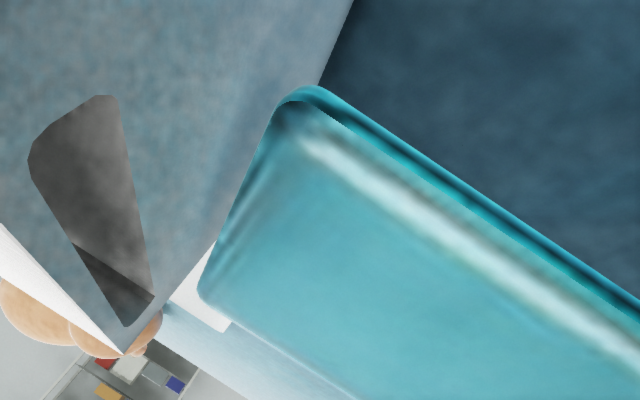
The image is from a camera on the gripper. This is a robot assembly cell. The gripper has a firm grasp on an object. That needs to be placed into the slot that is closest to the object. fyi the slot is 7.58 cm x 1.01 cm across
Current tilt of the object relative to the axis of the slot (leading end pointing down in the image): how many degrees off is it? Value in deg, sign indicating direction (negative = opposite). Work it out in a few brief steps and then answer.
Leading end at (227, 214)
50 mm back along its center line: (413, 331)
If it were straight, that would be at (413, 334)
The difference has a component of 2.9 px up in the image
At about 4.47 px/mm, that's 2.9 / 4.47 = 0.6 mm
Its rear end leans asin(0.6 / 50) = 1° that way, so its leading end points down in the image
Answer: 1
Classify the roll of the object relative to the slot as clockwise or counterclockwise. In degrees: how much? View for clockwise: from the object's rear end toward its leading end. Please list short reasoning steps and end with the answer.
Across its leading end, its midline runs from (218, 224) to (236, 204)
Matched to the slot, that would run from (217, 226) to (236, 202)
So it's rolled about 13° clockwise
Answer: 13° clockwise
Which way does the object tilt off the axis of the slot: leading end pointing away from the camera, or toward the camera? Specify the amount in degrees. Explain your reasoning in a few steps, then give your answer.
If it were straight, the object would be seen about 80° from end-on
It's seen about 80° from end-on
Its rear end leans 80 - 80 = 0°
Answer: 0°
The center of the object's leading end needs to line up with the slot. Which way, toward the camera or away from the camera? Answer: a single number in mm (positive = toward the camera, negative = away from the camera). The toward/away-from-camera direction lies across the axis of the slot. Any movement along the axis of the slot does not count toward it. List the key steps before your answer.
Leading end at (227, 214), slot at (123, 264)
Gap along the axis ≈ 6.5 mm
Pushed straight in, it lands at (203, 198)
Its miss has a component of 22.3 px away from the camera
Scale that way ≈ 1.47 px/mm
Offset = 22.3 / 1.47 = 15.2 mm
Answer: 15.2
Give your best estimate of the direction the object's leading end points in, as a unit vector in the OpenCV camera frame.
[-0.84, -0.54, -0.02]
